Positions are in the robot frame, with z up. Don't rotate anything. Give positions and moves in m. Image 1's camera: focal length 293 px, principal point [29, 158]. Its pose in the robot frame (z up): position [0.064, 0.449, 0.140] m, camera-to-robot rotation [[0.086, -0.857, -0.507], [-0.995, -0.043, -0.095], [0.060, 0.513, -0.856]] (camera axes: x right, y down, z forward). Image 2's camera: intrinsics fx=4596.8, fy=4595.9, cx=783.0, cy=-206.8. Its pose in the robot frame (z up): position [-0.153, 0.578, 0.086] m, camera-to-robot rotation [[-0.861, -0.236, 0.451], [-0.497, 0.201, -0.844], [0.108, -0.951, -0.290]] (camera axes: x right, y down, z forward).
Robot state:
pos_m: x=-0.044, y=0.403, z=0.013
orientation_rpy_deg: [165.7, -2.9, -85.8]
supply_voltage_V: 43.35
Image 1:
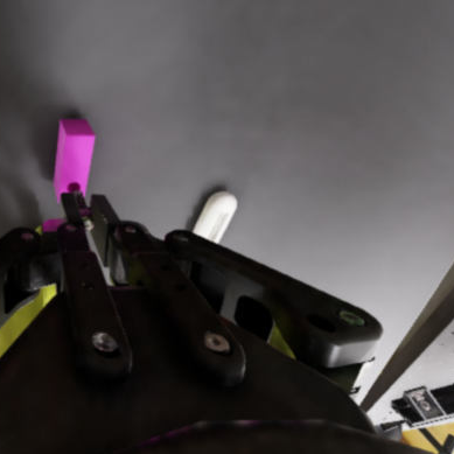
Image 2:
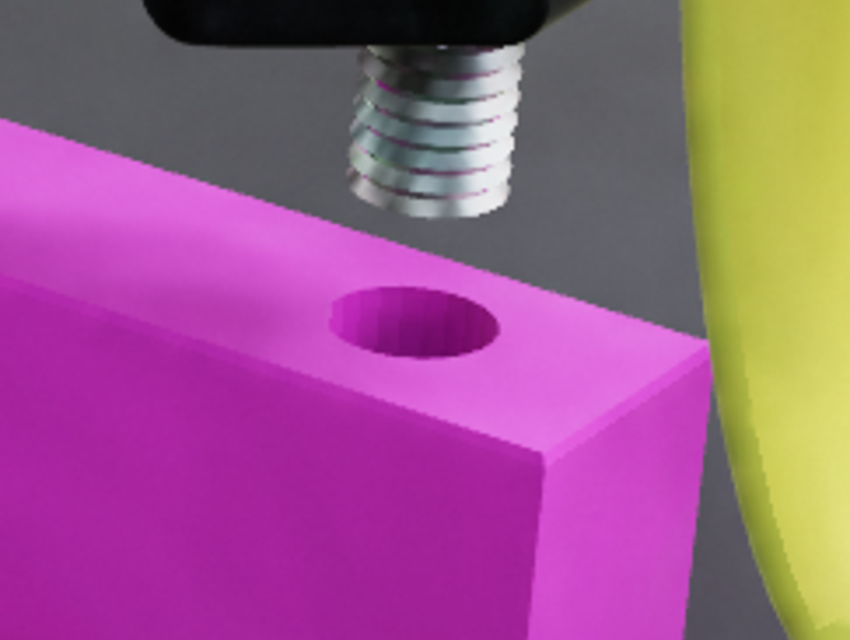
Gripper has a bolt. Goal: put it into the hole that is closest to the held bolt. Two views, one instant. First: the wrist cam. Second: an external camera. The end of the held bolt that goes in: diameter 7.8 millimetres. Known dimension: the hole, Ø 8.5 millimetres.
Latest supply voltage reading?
43.35 V

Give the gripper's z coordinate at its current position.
0.013 m

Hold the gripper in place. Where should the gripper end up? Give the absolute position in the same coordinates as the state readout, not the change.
x=-0.044, y=0.403, z=0.013
